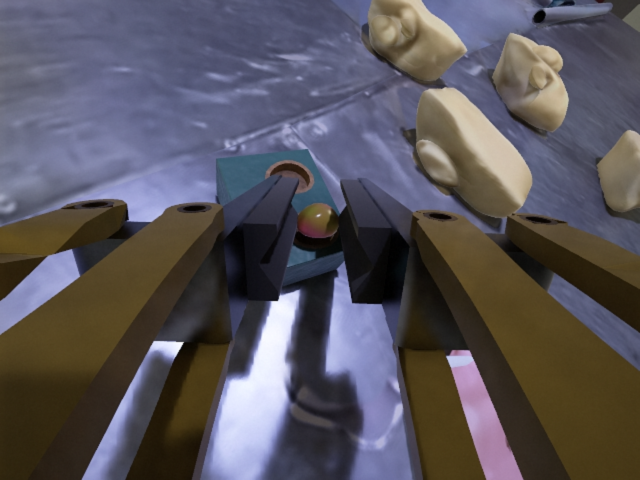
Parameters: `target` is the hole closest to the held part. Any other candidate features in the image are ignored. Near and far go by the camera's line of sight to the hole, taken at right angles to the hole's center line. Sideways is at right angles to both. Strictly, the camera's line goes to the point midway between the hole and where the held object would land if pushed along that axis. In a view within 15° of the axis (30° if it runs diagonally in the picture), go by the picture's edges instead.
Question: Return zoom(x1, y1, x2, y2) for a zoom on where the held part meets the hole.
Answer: zoom(240, 190, 340, 290)
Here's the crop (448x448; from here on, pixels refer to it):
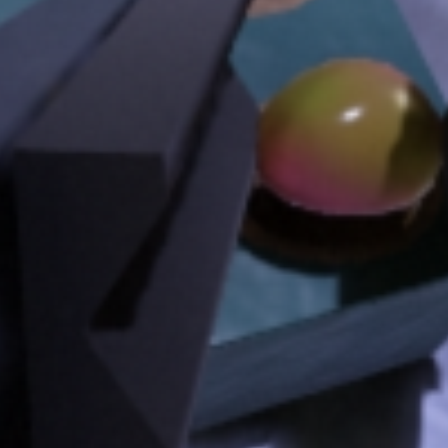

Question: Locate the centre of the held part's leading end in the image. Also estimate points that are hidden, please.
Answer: [342, 154]

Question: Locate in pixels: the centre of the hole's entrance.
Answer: [329, 177]

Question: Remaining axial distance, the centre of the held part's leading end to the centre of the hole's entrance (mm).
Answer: 9.1 mm

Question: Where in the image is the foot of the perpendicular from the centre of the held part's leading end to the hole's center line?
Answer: [353, 135]

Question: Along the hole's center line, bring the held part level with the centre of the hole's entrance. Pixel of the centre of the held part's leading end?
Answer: [318, 196]

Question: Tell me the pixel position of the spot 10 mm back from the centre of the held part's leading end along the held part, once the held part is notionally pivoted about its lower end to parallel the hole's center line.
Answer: [371, 103]

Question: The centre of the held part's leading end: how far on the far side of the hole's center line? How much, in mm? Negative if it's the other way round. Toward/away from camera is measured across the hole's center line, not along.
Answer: -2.8

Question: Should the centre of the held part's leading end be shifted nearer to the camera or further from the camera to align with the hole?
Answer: further
